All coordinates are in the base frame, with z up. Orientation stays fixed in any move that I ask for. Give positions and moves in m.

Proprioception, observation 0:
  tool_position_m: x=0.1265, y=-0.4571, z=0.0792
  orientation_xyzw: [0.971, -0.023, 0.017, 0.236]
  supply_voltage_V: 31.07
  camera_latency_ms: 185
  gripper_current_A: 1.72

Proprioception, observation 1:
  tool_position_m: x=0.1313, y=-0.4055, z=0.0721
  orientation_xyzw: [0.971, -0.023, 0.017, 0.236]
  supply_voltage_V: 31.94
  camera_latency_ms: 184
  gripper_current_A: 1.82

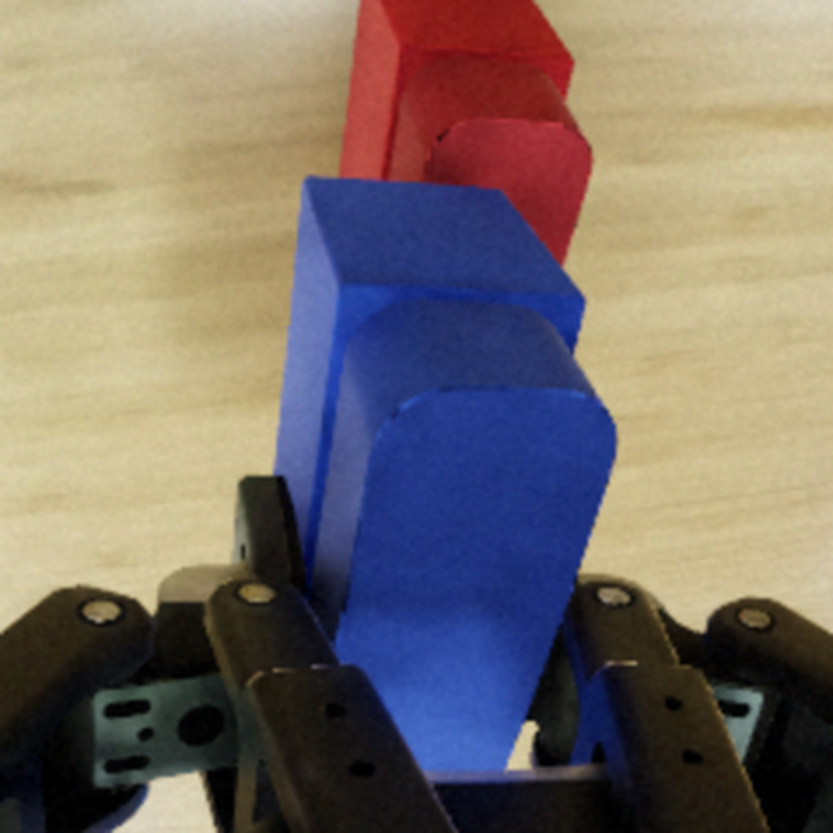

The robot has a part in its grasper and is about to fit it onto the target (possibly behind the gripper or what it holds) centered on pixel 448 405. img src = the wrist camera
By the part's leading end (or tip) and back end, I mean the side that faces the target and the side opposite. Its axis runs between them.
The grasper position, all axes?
x=0.1313, y=-0.4055, z=0.0721

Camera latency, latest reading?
184 ms
